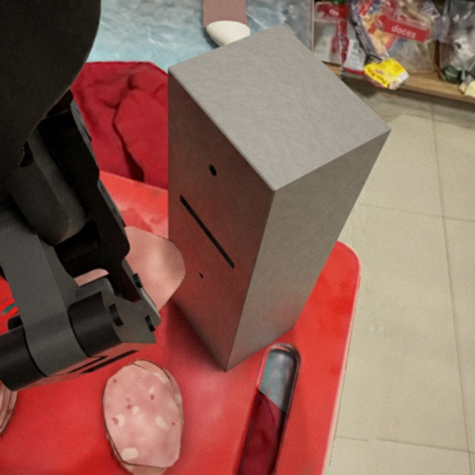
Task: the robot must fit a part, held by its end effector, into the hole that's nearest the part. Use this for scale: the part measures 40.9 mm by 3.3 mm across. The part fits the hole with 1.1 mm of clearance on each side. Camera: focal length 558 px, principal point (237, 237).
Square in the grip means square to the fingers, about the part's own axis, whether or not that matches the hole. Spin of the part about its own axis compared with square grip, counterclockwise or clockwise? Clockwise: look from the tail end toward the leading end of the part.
clockwise
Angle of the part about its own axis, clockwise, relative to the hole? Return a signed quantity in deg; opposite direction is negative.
18.0
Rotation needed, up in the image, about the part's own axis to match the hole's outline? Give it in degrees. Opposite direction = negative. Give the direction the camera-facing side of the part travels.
18.0
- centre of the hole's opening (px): (206, 230)
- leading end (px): (182, 256)
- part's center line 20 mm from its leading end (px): (138, 271)
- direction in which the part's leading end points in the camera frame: [0.88, -0.28, 0.39]
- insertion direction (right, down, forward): [0.81, -0.45, 0.38]
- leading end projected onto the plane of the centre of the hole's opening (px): (211, 241)
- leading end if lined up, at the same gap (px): (176, 246)
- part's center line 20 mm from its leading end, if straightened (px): (141, 279)
